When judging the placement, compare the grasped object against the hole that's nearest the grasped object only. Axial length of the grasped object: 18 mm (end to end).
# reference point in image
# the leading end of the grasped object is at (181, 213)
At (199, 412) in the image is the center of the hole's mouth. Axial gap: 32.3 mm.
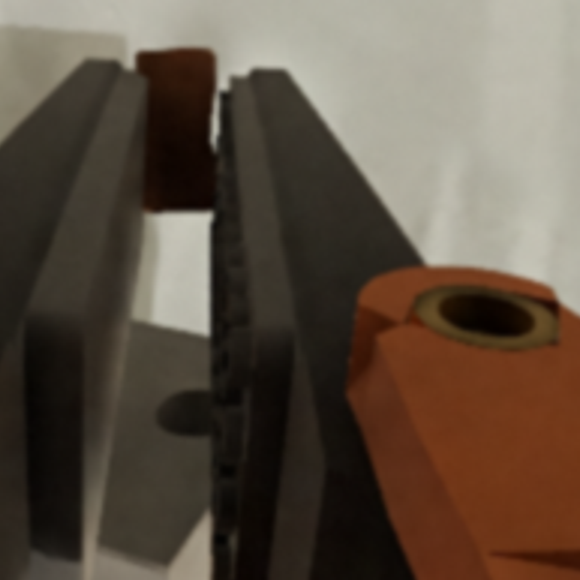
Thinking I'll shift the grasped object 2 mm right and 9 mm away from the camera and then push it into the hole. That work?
No. Swing the grasped object's back end 15° toward the camera, pivoting on its leading end. Then make that move, and guide it straight in.
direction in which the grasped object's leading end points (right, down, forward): [0.03, 0.98, 0.21]
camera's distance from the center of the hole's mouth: 13.3 cm
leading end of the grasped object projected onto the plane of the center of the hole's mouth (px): (187, 455)
